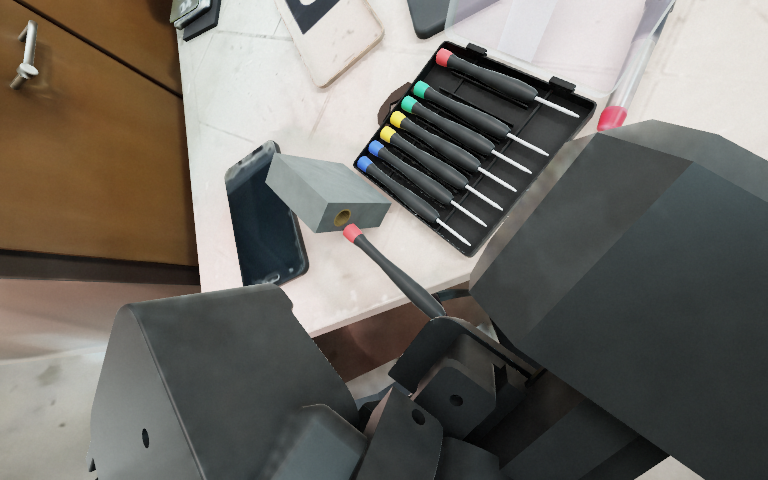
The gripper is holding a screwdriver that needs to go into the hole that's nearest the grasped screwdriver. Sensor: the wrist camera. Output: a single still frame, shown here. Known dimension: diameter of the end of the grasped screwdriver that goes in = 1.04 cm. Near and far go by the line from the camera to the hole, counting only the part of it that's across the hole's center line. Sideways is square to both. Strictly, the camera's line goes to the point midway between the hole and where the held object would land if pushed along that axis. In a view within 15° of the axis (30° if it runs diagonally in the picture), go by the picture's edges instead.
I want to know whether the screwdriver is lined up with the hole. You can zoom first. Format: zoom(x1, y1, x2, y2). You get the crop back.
zoom(310, 190, 410, 290)
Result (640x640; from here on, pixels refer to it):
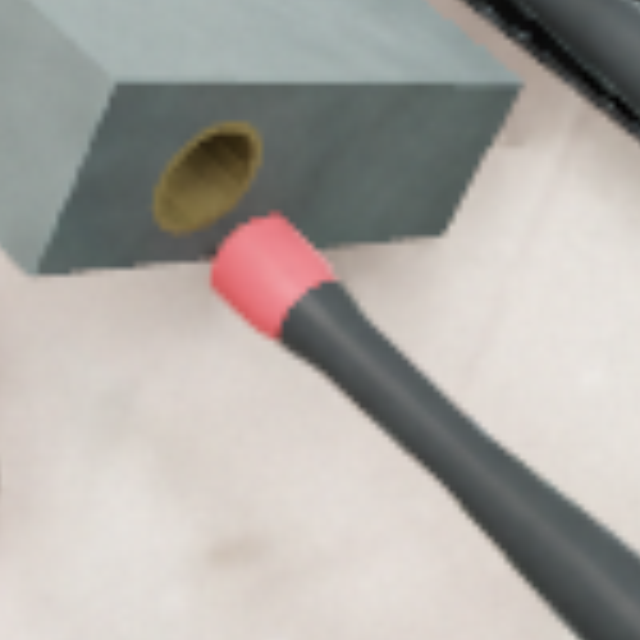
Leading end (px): (244, 251)
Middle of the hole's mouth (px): (208, 178)
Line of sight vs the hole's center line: 56°
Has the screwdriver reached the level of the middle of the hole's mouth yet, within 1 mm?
No
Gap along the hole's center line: 3.5 mm
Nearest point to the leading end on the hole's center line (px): (229, 198)
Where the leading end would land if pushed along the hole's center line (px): (223, 232)
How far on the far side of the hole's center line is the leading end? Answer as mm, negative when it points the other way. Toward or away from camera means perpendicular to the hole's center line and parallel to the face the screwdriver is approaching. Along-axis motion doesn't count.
8.8
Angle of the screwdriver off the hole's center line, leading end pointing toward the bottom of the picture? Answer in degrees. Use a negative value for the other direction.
0
